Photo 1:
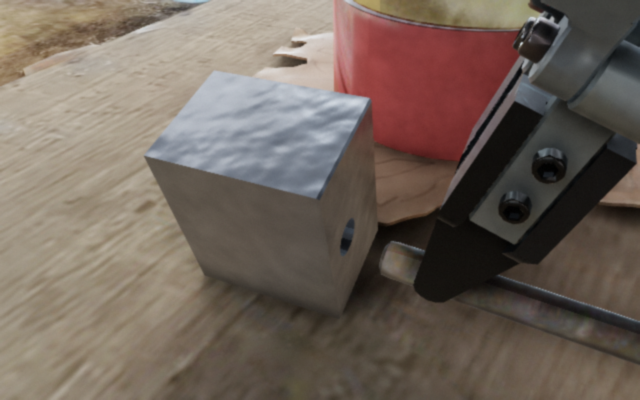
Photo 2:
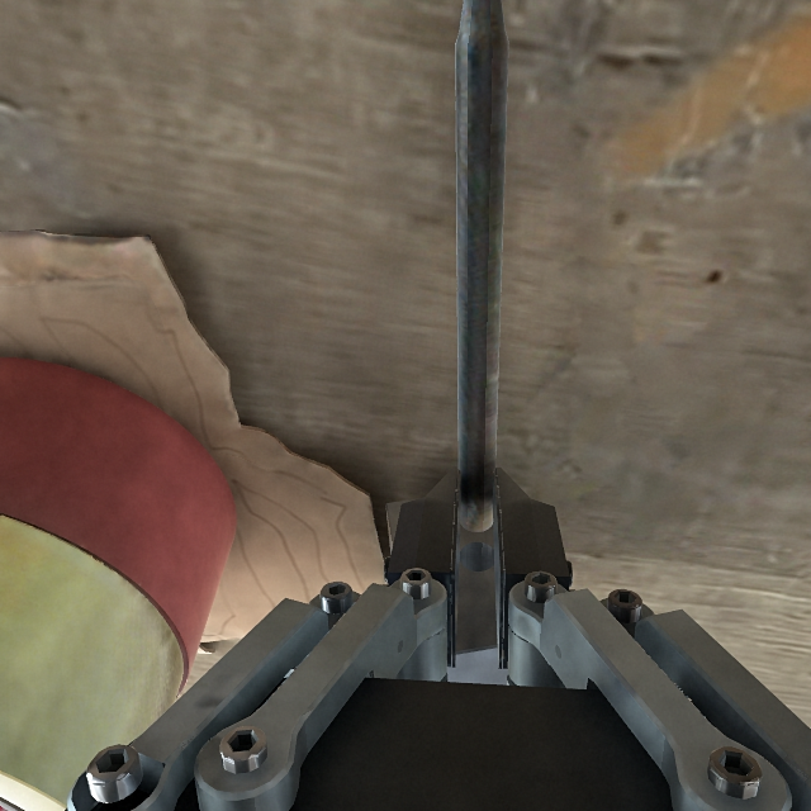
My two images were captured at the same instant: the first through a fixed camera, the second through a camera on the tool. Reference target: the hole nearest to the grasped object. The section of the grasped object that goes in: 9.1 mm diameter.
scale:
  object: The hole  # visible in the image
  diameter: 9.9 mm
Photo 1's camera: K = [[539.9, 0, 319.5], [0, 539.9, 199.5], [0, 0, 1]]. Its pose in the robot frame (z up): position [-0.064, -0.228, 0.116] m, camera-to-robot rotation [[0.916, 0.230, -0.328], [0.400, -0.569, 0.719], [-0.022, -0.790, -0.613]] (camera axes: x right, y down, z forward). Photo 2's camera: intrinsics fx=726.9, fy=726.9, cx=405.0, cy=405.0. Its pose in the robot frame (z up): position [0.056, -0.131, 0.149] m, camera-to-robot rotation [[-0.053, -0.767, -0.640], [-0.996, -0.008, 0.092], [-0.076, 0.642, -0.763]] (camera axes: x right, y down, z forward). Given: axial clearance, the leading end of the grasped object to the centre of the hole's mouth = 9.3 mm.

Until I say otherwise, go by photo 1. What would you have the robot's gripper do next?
Swing the grasped object's rear end 3 degrees up in the image and 3 degrees towards the camera, pivoting on its leading end. Shift the grasped object 2.3 mm up in the image and 2.8 mm towards the camera. Then slide it straight in.
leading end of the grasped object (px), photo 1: (382, 256)
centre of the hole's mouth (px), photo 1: (347, 237)
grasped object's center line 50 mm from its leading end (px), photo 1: (594, 328)
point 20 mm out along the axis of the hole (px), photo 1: (425, 258)
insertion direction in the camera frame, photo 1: [-0.92, -0.23, 0.33]
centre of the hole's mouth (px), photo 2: (477, 556)
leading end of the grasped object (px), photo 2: (476, 523)
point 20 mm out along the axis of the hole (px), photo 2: (478, 505)
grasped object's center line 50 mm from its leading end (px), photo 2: (478, 360)
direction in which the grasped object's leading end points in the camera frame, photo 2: [0.05, 0.82, 0.58]
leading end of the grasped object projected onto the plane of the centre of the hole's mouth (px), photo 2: (476, 545)
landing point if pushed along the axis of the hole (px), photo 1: (348, 246)

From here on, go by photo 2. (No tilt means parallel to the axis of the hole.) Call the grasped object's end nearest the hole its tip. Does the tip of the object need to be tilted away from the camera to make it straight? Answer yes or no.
yes

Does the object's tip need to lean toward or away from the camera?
It needs to lean away from the camera.

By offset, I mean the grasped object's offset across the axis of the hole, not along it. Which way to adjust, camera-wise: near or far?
Near.
